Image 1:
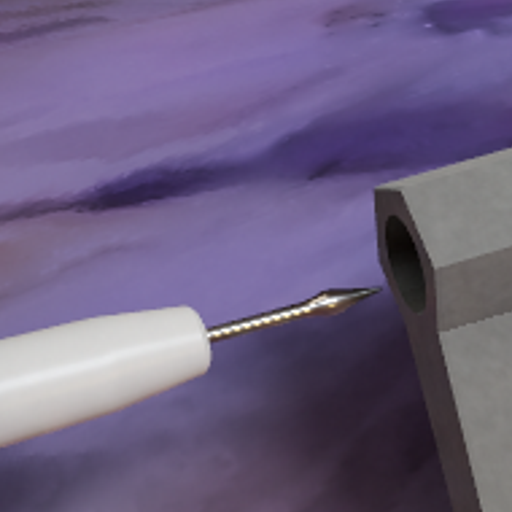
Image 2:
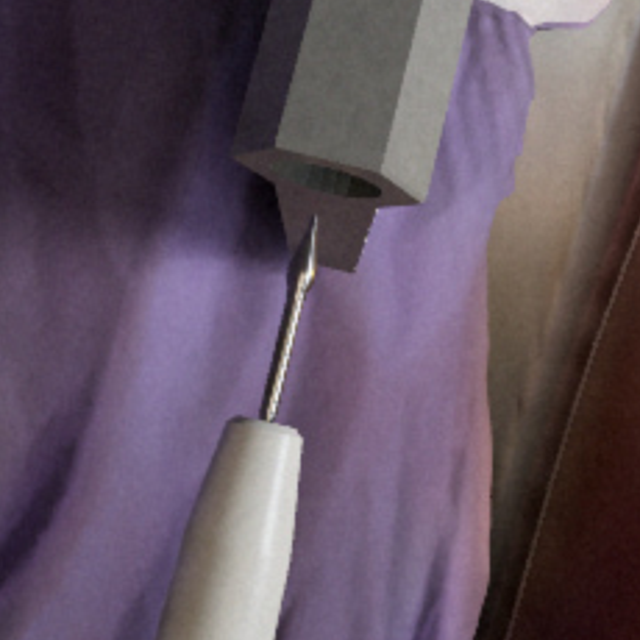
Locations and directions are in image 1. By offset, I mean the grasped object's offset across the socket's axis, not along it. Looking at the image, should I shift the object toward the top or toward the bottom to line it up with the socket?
Shift it toward the top of the image.
